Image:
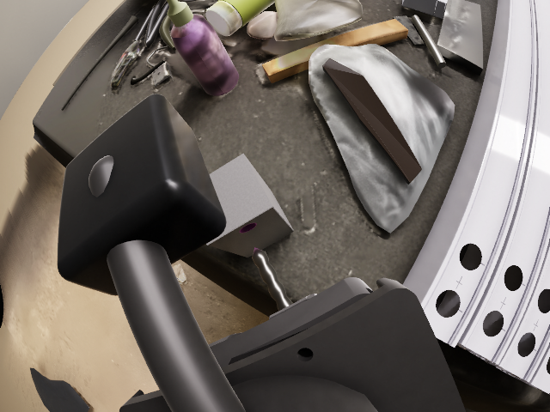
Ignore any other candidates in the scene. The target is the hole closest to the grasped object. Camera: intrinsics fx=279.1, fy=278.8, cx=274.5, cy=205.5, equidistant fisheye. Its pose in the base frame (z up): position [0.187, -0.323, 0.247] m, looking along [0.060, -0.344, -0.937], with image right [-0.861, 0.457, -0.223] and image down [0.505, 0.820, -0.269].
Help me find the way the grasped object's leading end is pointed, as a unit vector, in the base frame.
[0.00, -1.00, -0.02]

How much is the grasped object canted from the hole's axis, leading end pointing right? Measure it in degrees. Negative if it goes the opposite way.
0

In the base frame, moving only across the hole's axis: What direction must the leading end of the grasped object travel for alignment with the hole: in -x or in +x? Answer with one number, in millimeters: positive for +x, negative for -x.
-2

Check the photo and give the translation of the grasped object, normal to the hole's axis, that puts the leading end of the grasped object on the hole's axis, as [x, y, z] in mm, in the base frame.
[-1.8, 0.0, -0.3]

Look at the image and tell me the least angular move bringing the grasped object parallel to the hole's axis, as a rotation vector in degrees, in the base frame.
[-1, 0, 0]

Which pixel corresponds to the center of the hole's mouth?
[248, 228]

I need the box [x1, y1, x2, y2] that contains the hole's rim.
[240, 223, 255, 232]

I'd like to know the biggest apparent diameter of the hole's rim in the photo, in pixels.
18

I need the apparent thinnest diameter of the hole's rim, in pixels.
6

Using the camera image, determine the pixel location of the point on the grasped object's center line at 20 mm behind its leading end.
[268, 274]

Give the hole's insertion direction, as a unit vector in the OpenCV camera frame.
[-0.46, -0.82, 0.34]

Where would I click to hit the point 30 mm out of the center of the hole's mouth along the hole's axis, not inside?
[268, 267]

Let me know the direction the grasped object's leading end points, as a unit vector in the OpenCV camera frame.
[-0.46, -0.81, 0.36]
